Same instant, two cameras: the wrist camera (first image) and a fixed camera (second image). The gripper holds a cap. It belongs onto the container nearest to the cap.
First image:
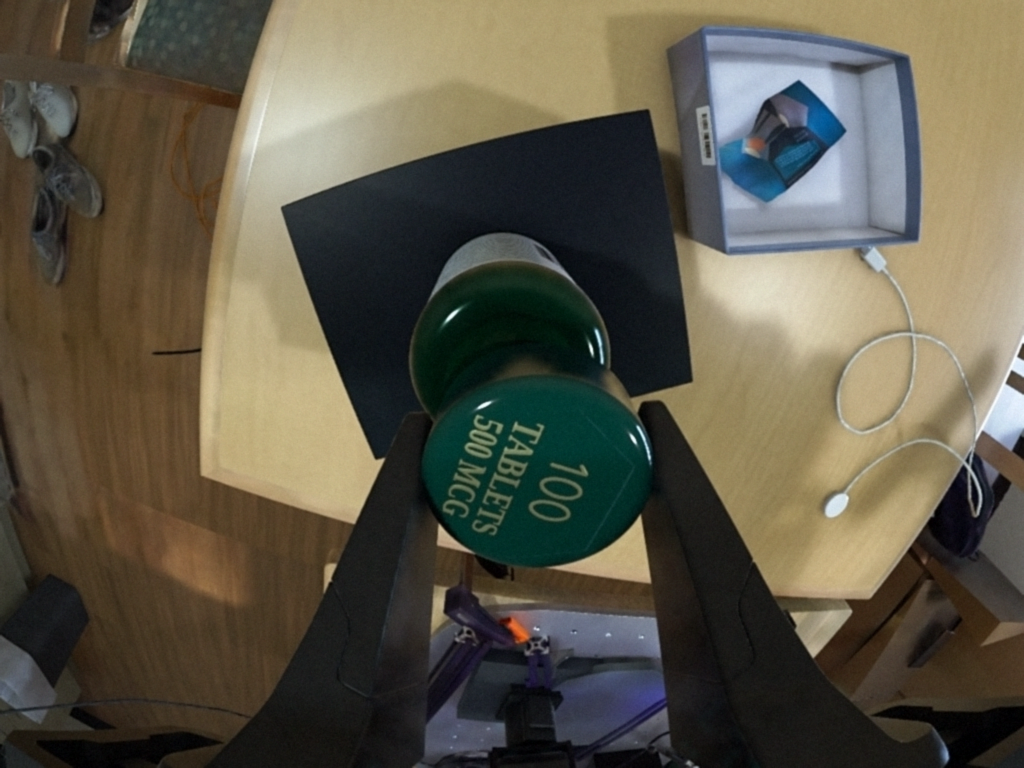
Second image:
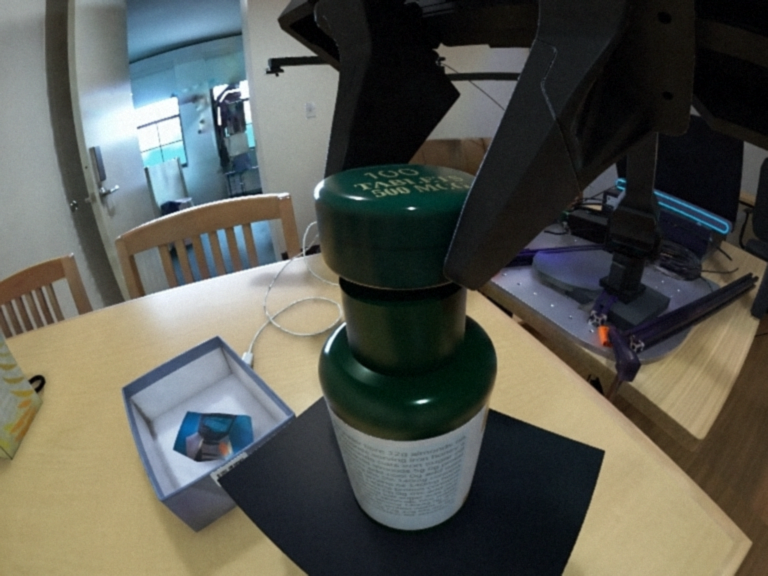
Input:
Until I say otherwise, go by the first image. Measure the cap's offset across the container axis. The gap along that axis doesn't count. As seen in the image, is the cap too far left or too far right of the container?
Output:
Too far right
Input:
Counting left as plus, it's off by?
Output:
-3 mm
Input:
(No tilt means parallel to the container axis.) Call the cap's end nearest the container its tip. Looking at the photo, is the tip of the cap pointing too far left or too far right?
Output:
It's pointing too far right.
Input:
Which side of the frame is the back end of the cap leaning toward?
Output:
Left
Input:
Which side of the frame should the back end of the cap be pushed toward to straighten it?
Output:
Right
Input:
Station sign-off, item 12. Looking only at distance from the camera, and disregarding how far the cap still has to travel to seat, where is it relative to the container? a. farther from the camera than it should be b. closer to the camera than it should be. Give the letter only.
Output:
a
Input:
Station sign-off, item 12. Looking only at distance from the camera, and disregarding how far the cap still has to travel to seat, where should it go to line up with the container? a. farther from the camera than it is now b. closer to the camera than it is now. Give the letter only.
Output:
b
